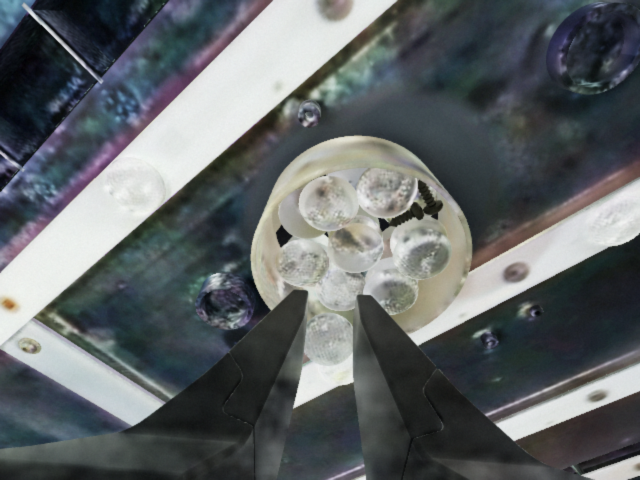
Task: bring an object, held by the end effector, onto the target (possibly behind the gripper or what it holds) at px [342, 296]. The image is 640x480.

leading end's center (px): [328, 338]
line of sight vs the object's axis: 24 degrees
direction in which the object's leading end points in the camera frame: [0.01, -0.17, 0.99]
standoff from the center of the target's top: 8.2 mm
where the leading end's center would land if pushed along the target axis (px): [328, 318]
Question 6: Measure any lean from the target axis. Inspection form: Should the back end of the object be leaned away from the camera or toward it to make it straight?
The back end should be leaned 22° away from the camera.
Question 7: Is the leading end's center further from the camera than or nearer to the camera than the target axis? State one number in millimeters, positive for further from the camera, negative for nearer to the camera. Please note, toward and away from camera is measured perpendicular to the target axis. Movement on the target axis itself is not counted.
8.1
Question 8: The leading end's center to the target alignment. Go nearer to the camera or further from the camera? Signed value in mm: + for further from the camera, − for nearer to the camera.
-8.1
